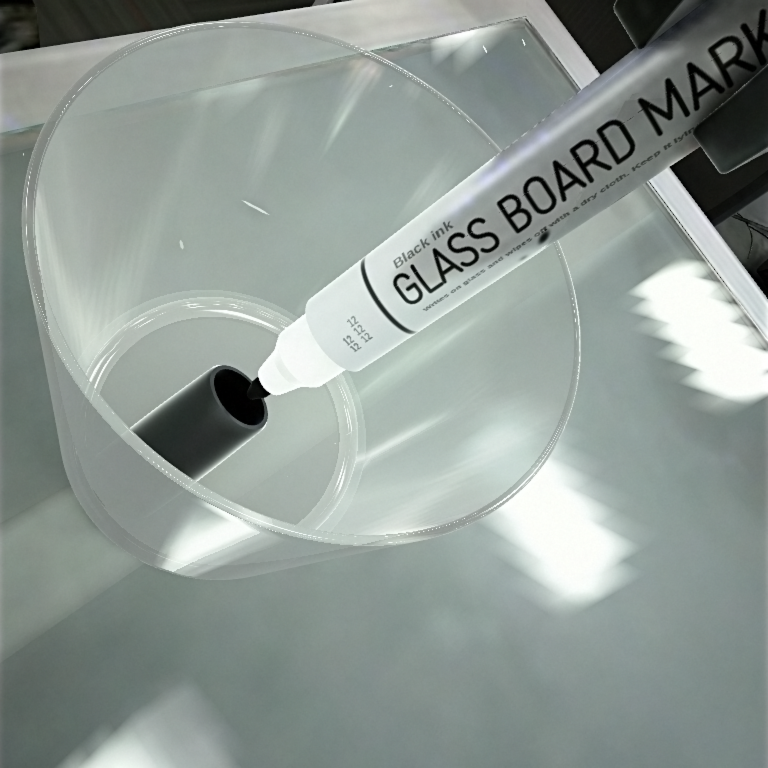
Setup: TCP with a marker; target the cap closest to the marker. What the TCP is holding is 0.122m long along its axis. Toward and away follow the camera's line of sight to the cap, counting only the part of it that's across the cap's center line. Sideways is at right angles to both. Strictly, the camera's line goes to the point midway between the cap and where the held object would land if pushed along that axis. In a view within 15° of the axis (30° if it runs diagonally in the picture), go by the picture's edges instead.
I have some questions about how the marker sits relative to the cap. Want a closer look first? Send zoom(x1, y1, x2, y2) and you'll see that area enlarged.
zoom(170, 320, 350, 500)
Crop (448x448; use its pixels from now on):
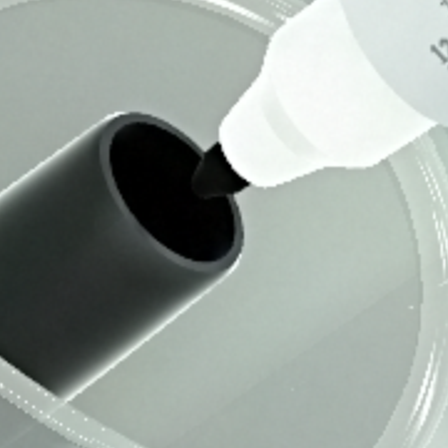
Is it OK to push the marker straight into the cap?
Not yet. Swing the marker's back end 6 deg away from the camera, pivoting on its leading end. Then push it straight in.
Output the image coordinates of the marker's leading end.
[197, 189]
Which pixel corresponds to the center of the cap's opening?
[174, 191]
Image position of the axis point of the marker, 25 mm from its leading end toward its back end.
[423, 28]
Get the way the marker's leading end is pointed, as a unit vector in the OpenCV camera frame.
[-0.76, 0.48, 0.45]
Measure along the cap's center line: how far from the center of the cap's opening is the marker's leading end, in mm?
2.8 mm
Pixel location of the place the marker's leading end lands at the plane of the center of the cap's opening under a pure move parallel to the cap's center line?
[173, 207]
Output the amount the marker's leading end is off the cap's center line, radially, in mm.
1.8 mm
